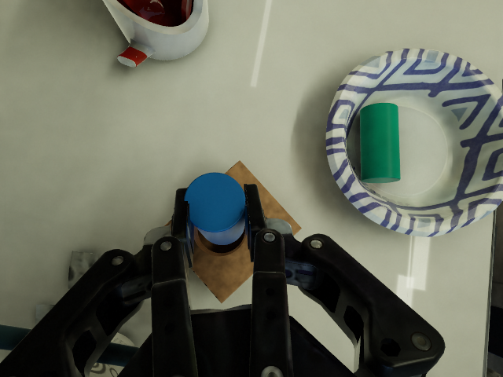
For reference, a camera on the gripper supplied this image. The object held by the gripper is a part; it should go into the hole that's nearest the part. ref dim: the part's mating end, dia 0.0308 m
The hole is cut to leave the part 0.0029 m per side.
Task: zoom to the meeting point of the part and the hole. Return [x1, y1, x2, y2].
[190, 160, 300, 270]
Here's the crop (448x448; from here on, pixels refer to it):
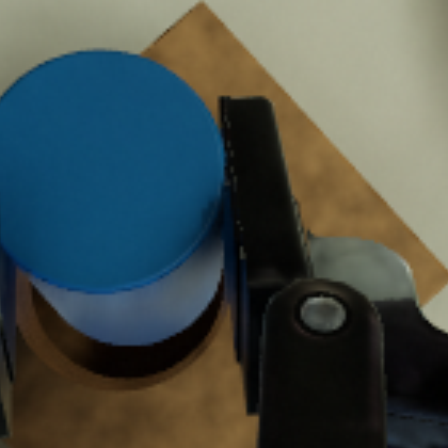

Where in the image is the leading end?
(130, 252)

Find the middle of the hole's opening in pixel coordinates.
(120, 277)

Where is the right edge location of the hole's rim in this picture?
(232, 277)

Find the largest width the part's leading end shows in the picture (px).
187 px

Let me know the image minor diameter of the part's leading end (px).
183 px

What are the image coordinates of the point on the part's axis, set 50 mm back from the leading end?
(112, 179)

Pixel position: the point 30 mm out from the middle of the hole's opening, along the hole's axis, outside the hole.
(112, 274)

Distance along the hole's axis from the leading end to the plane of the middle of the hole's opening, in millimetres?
Unclear when looking along the axis: about 0 to 10 mm. A look from the side would settle it.

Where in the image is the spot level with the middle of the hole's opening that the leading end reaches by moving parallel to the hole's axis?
(130, 253)

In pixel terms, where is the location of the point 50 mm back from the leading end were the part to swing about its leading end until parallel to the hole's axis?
(117, 239)

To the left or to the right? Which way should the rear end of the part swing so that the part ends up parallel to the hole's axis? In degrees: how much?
right, 1°

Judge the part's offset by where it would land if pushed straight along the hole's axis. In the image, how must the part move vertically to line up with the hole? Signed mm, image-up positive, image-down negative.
-4.0 mm

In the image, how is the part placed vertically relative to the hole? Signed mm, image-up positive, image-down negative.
+4.0 mm

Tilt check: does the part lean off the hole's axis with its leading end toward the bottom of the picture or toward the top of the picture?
down

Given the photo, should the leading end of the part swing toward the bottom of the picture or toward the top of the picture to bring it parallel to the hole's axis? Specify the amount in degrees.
up, 9°
